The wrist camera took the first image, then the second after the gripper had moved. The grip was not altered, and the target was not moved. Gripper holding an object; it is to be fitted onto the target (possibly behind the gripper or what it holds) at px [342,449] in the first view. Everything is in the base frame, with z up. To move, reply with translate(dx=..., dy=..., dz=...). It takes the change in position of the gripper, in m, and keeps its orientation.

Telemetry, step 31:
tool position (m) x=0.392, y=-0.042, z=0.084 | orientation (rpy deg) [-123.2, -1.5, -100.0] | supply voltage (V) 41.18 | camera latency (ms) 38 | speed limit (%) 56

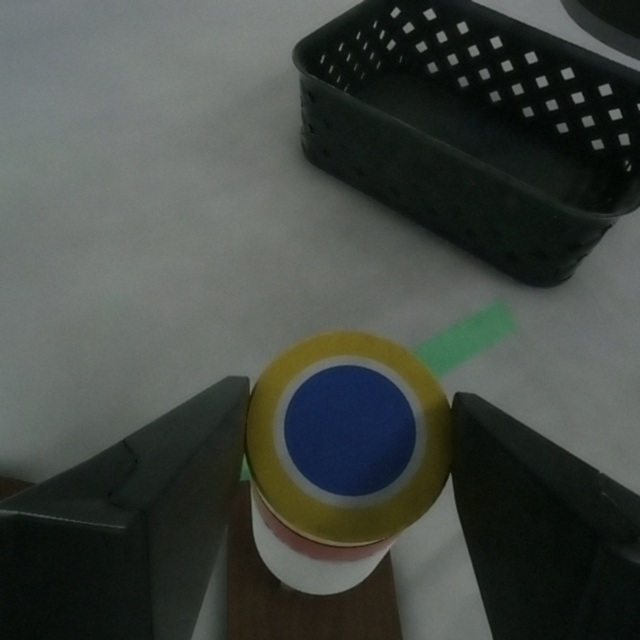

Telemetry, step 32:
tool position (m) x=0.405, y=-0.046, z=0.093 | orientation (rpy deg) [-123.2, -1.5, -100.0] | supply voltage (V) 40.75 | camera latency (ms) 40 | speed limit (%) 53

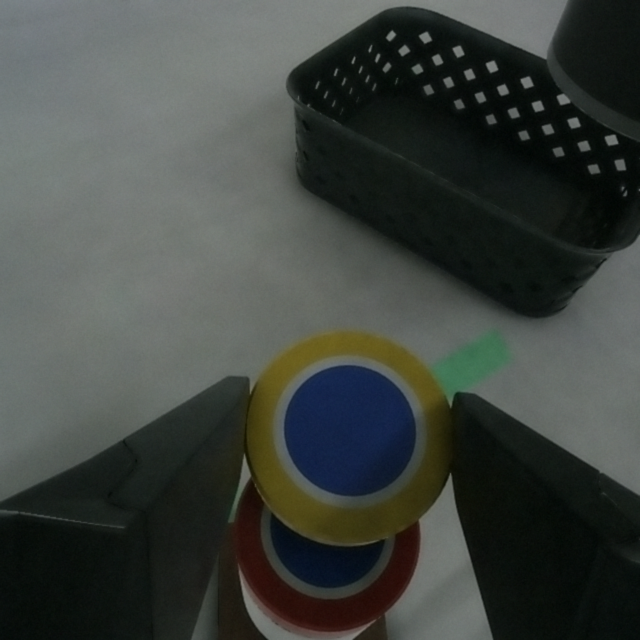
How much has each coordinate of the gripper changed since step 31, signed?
x=0.013, y=-0.004, z=0.009
